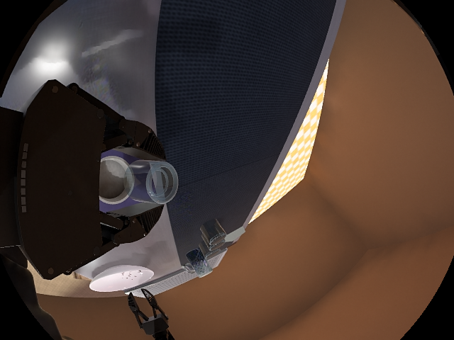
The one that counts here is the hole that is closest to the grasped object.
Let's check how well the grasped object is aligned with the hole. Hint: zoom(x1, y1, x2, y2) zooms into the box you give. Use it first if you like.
zoom(80, 110, 220, 250)
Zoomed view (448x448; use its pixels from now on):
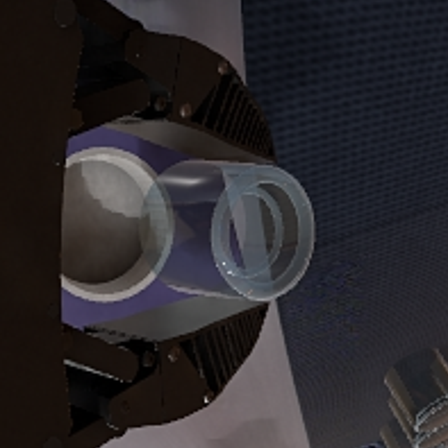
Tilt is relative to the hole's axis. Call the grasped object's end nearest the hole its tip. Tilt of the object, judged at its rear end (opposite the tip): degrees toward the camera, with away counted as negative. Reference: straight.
-13°
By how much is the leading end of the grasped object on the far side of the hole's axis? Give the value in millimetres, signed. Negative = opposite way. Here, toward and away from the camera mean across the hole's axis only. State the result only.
33.4
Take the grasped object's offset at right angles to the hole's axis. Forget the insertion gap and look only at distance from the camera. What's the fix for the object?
Move it toward the camera.
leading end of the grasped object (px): (196, 226)
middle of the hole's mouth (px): (105, 224)
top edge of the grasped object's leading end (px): (205, 161)
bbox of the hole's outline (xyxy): [40, 154, 167, 294]
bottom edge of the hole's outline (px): (98, 294)
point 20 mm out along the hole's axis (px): (116, 227)
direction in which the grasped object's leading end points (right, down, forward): [-0.89, -0.01, 0.45]
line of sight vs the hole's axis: 11°
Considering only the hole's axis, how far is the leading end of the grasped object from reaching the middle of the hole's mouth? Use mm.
Hard to tell from nearly end-on: about 0 to 13 mm. A look from the side would settle it.
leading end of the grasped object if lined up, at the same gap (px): (110, 226)
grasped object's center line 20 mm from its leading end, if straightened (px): (216, 229)
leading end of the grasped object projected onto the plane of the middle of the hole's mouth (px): (187, 225)
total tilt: 13°
